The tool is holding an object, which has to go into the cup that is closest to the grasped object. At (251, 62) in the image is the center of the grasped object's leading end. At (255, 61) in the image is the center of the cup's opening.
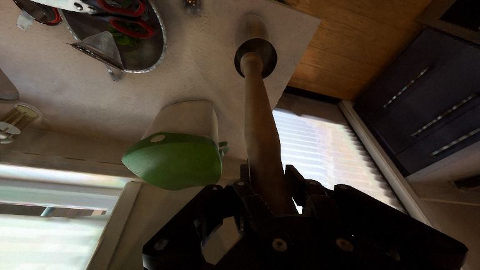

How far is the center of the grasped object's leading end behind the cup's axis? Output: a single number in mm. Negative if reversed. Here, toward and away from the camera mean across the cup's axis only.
-2.9

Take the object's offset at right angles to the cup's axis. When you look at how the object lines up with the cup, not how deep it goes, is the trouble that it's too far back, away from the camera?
No

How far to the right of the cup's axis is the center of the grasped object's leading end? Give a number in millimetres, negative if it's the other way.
-9.0

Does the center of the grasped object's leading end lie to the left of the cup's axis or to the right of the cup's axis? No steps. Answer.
Left
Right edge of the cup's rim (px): (276, 56)
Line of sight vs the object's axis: 26°
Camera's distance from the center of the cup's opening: 34.3 cm
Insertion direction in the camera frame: [-0.01, -0.74, 0.67]
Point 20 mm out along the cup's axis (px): (256, 66)
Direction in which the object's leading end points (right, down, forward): [-0.02, -0.75, 0.66]

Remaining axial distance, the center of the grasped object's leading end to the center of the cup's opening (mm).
Unclear from this far: roughly 0 to 22 mm. A closer look would help.
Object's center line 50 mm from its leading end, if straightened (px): (252, 75)
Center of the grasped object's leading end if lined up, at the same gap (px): (256, 62)
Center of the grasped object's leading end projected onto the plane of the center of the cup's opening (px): (250, 60)
